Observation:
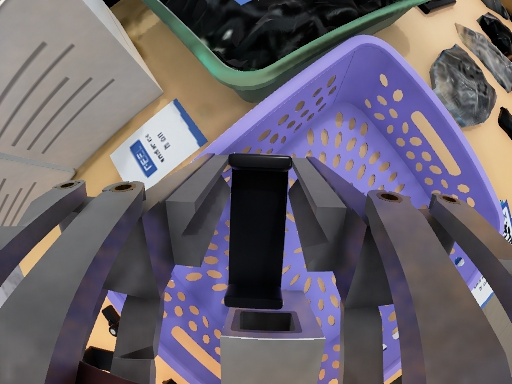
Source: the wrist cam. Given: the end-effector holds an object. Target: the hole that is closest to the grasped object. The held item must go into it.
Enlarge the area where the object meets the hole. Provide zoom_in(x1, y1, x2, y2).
zoom_in(70, 100, 350, 380)
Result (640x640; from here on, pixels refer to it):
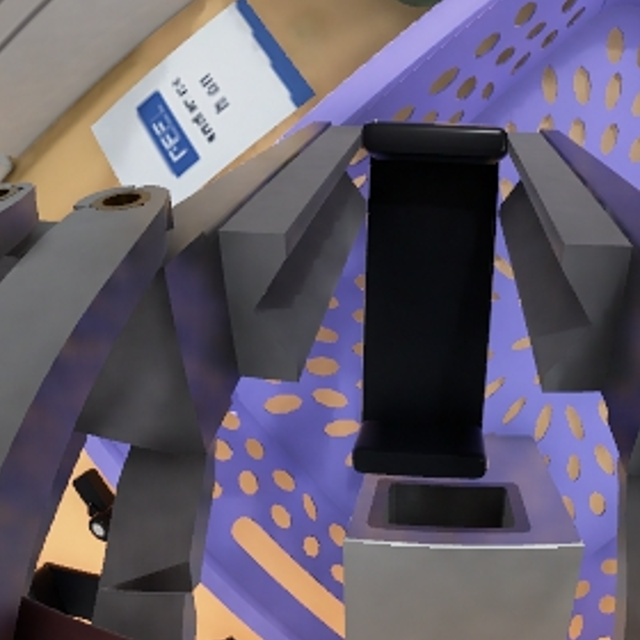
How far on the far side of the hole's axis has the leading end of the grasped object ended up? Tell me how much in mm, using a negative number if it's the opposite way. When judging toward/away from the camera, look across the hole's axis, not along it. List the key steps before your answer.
Leading end at (419, 457), hole at (448, 504)
Gap along the axis ≈ 13.4 mm
Pushed straight in, it lands at (417, 506)
Its miss has a component of 2.8 px to the near side
Scale that way ≈ 1.85 px/mm
Offset = 2.8 / 1.85 = 1.5 mm
So: -1.5
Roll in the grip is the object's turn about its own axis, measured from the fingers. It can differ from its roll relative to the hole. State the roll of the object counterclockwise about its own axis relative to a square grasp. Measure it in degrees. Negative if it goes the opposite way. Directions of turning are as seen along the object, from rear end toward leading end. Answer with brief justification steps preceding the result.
Across its leading end, its midline runs from (356, 453) to (483, 460)
Square in the fingers, that would run from (357, 453) to (483, 460)
So it's rolled about 1° counterclockwise
So: 1
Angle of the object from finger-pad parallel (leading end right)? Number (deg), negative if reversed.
-1
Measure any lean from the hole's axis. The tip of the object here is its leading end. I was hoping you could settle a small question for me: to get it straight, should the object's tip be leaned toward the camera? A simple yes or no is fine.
Yes
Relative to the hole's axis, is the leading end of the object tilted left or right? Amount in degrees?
0°
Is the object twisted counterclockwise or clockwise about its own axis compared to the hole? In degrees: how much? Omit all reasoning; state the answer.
1° counterclockwise
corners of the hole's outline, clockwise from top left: (390, 482), (506, 486), (516, 528), (381, 523)
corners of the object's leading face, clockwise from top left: (362, 434), (479, 440), (487, 482), (350, 475)
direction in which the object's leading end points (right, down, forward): [-0.05, 1.00, 0.03]
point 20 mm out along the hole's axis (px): (453, 431)
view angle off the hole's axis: 62°
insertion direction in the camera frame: [-0.04, 1.00, -0.05]
